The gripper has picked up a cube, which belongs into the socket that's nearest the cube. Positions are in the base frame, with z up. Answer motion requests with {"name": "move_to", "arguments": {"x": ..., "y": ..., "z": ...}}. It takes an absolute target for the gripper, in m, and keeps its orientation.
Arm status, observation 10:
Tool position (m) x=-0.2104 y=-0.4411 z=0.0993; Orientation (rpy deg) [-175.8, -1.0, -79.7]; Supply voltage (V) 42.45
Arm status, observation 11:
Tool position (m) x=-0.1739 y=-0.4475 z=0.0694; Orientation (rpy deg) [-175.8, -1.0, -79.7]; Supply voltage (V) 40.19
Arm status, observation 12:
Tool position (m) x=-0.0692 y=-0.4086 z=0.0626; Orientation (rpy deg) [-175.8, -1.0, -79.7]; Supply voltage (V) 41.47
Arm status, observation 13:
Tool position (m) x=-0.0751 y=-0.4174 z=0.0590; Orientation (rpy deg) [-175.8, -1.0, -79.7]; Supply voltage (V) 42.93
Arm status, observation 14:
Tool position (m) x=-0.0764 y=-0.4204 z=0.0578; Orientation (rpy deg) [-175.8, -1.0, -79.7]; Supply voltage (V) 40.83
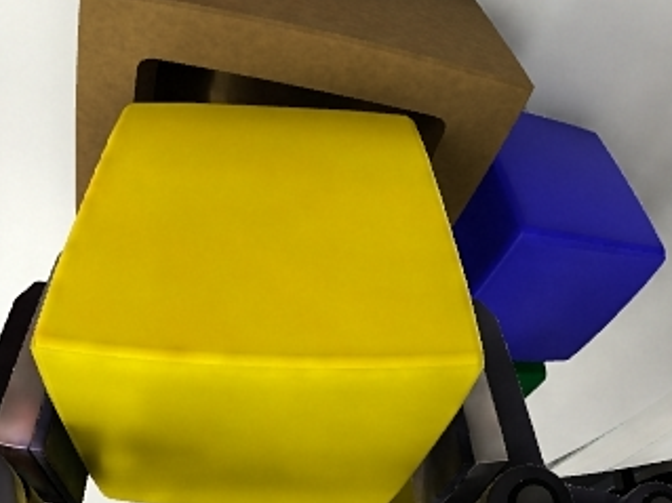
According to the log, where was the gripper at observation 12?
x=-0.0692 y=-0.4086 z=0.0626
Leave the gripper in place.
{"name": "move_to", "arguments": {"x": -0.0764, "y": -0.4204, "z": 0.0578}}
